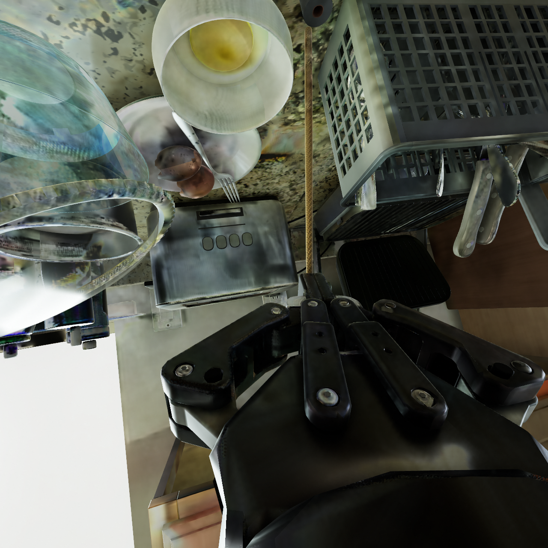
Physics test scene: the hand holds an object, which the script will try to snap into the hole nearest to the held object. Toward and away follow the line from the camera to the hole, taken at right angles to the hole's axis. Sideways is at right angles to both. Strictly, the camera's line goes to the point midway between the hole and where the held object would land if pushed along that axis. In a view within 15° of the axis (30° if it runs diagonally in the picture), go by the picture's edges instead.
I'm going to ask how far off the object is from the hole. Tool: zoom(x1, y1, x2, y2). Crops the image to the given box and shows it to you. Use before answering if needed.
zoom(260, 0, 360, 100)
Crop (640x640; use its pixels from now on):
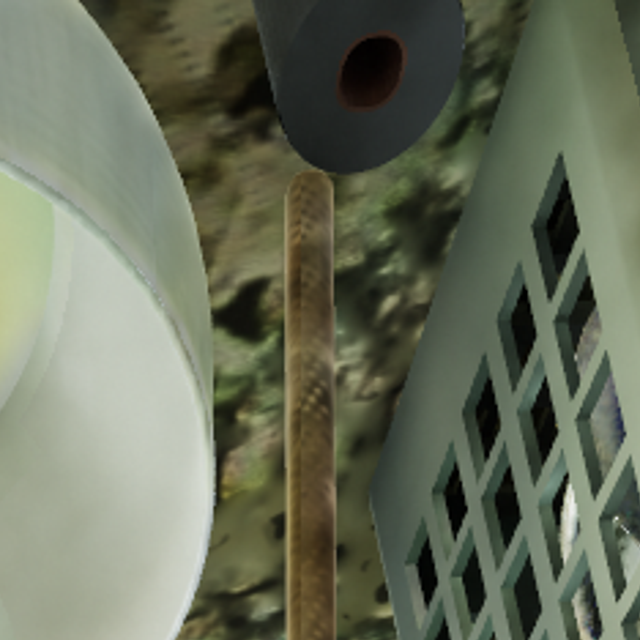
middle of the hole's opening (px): (370, 72)
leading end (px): (309, 188)
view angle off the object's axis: 43 deg
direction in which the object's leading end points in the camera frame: [0.00, -1.00, 0.07]
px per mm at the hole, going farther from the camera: 9.3
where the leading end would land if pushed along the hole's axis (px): (291, 113)
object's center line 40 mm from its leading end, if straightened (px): (381, 501)
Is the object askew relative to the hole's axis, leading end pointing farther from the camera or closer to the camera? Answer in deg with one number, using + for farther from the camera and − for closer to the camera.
0
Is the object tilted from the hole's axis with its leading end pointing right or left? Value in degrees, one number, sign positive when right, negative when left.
11
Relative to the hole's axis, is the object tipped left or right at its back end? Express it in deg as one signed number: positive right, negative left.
-11
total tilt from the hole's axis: 11 deg
